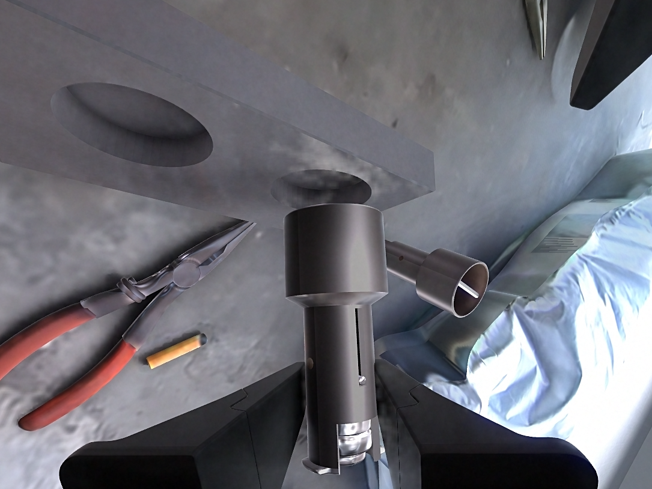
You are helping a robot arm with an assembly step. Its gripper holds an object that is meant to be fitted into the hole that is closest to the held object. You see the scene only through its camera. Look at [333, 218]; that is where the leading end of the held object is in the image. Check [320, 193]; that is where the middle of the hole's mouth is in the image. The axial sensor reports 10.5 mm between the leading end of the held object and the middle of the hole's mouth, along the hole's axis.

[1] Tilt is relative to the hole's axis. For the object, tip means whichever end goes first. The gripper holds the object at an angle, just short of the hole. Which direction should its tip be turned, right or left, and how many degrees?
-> Right, 4 degrees
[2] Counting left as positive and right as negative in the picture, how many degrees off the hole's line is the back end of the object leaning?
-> -4°
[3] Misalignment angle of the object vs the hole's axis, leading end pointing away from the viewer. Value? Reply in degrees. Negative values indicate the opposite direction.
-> -4
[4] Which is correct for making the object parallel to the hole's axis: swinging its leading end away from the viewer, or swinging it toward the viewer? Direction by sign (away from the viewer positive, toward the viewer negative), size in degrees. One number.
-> +4
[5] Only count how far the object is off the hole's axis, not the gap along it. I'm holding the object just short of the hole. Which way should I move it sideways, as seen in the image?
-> Left.
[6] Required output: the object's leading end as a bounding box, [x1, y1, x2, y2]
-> [283, 202, 382, 230]
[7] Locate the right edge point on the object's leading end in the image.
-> [382, 216]
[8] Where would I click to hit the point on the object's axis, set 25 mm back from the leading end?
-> [336, 281]
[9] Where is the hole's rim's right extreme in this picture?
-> [371, 194]
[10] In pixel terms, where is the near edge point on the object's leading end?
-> [334, 202]
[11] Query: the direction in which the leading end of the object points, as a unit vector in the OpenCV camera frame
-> [-0.05, -0.99, 0.16]
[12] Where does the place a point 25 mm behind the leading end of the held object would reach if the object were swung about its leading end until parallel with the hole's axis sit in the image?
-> [332, 281]
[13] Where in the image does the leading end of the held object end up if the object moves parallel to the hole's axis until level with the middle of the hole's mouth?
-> [333, 193]
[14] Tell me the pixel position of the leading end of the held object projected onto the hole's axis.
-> [320, 218]
